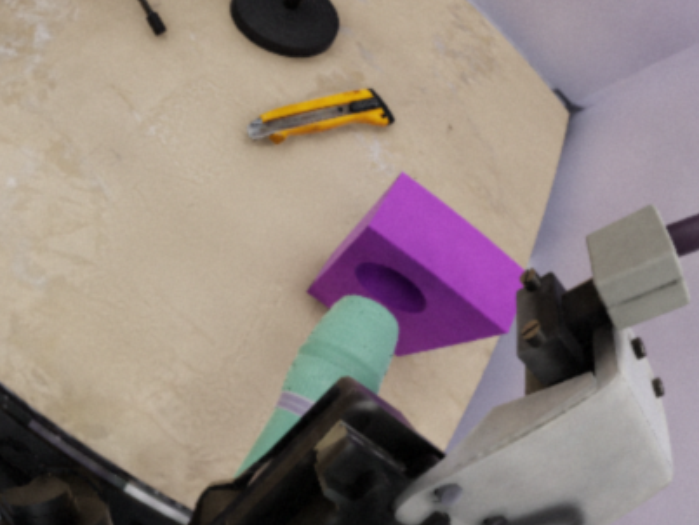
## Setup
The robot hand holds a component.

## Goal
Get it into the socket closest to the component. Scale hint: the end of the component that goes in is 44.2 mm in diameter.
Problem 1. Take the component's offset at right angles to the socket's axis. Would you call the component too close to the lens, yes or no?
Yes

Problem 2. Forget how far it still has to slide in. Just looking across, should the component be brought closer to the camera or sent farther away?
farther away

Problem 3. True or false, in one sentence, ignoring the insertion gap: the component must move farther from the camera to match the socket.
True, it must move farther from the camera.

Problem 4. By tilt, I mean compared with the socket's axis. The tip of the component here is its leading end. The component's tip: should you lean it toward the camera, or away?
toward

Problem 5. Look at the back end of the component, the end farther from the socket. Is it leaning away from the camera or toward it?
Toward it
